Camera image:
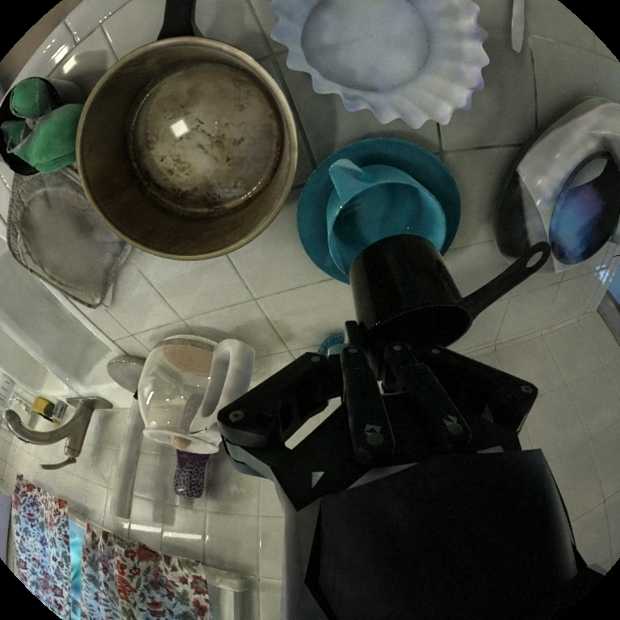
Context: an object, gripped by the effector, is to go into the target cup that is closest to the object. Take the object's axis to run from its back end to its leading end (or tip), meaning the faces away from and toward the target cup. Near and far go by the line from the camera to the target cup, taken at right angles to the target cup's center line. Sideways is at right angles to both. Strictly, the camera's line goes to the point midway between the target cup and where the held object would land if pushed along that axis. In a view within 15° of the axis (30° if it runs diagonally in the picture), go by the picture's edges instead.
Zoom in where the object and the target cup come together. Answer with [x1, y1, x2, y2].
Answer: [250, 110, 510, 370]
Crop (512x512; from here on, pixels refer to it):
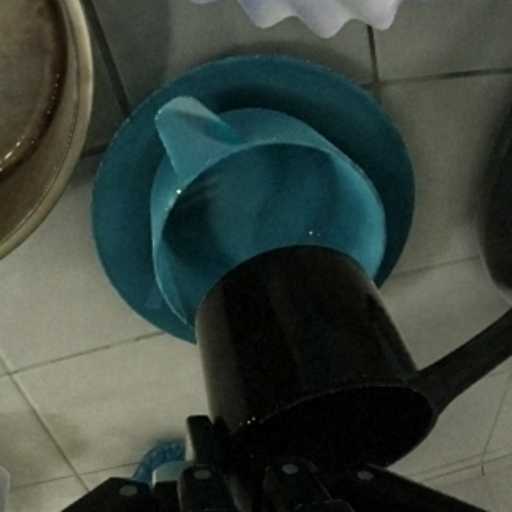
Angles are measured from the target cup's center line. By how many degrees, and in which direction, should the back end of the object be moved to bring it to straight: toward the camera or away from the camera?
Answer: 10°, toward the camera
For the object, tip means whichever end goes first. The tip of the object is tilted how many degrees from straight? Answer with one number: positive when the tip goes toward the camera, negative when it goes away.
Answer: +10°
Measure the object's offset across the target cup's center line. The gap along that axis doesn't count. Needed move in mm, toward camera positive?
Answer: 15 mm
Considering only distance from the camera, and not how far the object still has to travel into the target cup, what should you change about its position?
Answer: Move it closer to the camera
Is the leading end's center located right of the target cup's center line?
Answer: No
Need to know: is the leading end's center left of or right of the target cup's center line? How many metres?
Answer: Left, 0.006 m
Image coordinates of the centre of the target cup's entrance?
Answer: (275, 254)
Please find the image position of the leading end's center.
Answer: (283, 309)
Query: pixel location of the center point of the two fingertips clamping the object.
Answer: (216, 443)
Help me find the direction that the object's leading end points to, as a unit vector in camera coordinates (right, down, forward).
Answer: [-0.08, -0.83, 0.55]
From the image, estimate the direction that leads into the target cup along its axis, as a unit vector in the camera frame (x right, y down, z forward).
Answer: [-0.03, -0.73, 0.68]
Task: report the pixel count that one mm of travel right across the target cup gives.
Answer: 2.6
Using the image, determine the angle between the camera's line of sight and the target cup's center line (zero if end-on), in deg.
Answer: 36 degrees
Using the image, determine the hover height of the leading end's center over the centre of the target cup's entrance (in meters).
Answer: 0.014 m
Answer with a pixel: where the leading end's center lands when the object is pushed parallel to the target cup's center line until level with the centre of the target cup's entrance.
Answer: (274, 287)
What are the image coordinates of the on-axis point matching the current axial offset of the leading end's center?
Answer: (285, 275)
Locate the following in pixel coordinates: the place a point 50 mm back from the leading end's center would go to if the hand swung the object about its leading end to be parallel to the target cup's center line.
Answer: (321, 407)
